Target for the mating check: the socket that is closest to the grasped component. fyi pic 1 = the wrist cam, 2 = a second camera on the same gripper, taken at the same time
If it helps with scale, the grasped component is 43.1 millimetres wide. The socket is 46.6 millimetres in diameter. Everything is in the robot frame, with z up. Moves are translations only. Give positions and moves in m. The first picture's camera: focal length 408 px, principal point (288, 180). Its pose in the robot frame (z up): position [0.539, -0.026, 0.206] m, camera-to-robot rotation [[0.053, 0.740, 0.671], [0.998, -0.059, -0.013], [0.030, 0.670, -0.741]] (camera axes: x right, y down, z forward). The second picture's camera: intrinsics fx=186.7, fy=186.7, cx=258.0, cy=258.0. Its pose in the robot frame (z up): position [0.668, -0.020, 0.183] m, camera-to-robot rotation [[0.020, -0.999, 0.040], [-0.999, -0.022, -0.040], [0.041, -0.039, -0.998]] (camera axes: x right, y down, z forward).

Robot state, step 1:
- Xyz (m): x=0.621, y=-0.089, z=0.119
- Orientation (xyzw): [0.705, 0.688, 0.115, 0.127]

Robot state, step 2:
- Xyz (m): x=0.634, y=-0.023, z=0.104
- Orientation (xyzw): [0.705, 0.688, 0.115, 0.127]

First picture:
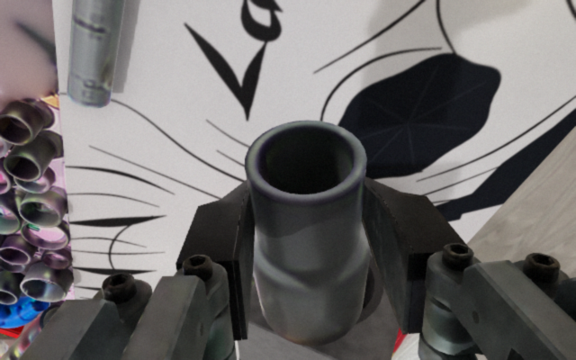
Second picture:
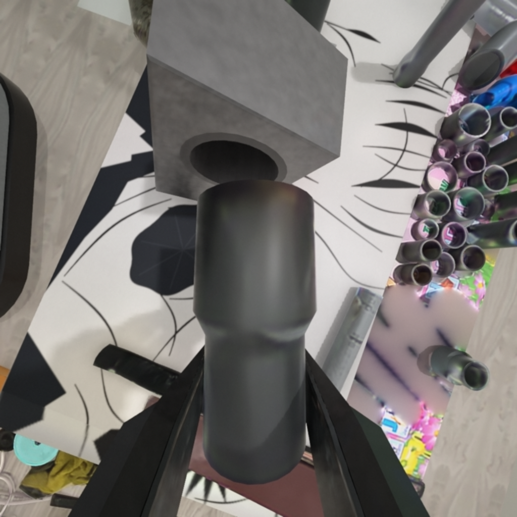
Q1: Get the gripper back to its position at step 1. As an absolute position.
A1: x=0.621, y=-0.089, z=0.119
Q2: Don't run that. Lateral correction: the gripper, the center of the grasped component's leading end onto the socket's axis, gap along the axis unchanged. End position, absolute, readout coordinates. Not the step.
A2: x=0.635, y=-0.010, z=0.076
